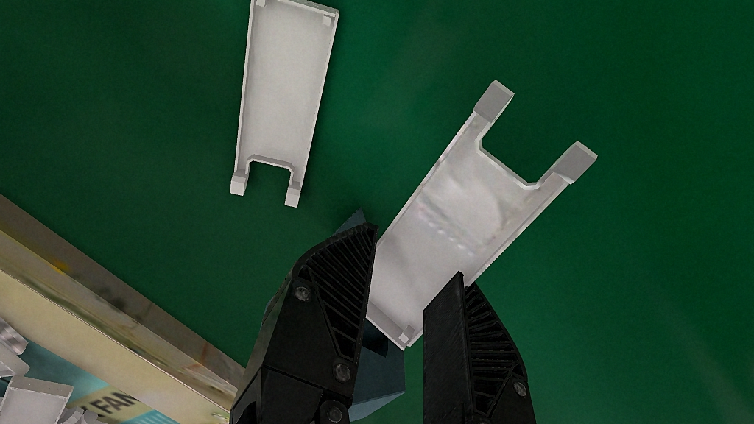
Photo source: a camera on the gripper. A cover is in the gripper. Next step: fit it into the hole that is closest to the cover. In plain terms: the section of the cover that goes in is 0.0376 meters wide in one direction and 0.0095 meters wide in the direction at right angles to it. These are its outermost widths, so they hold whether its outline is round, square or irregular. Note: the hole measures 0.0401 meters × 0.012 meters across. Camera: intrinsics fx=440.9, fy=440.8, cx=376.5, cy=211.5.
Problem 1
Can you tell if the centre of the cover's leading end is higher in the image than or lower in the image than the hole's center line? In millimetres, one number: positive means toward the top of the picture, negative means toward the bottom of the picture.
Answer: -1.8
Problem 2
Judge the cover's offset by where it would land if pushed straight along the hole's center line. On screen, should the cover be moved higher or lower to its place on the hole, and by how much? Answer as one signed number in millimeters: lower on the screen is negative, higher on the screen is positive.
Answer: +1.8 mm
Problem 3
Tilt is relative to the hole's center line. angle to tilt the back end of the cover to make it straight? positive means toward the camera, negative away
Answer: -6°
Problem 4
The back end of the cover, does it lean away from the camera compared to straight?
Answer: No
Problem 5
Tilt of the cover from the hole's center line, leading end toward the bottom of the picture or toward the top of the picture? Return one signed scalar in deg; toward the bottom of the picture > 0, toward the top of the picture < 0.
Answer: 9
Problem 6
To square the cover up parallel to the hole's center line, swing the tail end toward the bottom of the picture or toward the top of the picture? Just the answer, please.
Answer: Down
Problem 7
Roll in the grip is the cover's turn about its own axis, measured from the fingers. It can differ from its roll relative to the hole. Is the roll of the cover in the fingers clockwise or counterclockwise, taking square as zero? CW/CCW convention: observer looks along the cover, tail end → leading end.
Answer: Clockwise
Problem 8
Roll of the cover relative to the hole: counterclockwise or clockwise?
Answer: Clockwise
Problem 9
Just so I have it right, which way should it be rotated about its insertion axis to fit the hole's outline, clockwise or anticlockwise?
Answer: Anticlockwise
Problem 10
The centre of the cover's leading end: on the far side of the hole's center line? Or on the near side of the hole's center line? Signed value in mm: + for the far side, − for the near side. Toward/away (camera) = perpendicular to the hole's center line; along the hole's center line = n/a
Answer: 3.2
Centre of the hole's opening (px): [353, 329]
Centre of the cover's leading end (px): [376, 317]
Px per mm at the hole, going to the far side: 1.5
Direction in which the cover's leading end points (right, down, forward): [-0.48, 0.70, 0.53]
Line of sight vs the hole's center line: 50°
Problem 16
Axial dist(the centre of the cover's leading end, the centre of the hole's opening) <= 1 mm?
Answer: No
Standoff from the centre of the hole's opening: 11.8 mm
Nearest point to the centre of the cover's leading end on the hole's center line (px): [370, 316]
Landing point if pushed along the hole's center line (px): [359, 330]
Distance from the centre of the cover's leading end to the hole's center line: 3.7 mm
